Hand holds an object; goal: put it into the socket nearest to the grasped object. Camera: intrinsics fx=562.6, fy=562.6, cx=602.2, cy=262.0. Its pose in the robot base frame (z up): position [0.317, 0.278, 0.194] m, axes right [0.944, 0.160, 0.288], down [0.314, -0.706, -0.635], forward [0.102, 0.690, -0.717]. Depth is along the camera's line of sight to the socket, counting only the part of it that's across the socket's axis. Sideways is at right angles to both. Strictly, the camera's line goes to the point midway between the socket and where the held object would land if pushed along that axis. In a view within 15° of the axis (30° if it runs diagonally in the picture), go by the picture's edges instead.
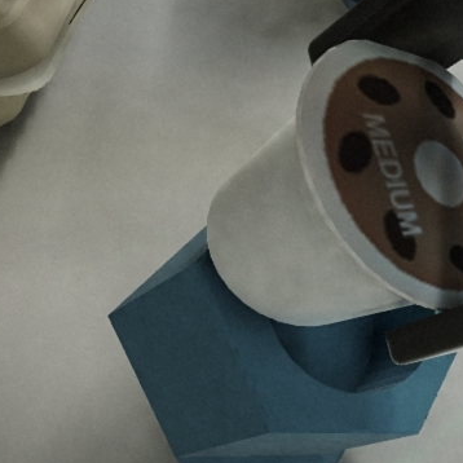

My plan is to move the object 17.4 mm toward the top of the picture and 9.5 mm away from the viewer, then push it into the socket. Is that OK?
No. That move goes the wrong way. Shift the object 17.4 mm toward the bottom of the picture and 9.5 mm away from the viewer. Then slide it straight in.
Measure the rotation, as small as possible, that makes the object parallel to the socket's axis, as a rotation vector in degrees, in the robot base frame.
[0, -1, 0]
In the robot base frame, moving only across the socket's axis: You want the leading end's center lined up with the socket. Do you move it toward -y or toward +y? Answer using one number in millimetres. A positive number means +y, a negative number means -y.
1.0
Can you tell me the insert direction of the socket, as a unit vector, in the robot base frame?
[-0.64, 0.00, -0.77]
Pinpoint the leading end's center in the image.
[297, 245]
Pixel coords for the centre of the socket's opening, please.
[361, 300]
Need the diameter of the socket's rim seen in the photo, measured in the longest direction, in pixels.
188 px
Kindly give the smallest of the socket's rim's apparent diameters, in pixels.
161 px
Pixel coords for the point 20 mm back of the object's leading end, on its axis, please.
[354, 216]
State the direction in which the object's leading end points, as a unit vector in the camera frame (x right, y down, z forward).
[-0.83, 0.28, 0.47]
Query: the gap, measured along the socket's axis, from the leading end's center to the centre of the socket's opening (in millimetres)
2.6 mm
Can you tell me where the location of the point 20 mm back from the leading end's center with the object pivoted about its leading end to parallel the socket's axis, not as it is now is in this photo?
[352, 215]
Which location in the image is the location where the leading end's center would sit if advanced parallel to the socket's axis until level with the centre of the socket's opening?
[290, 248]
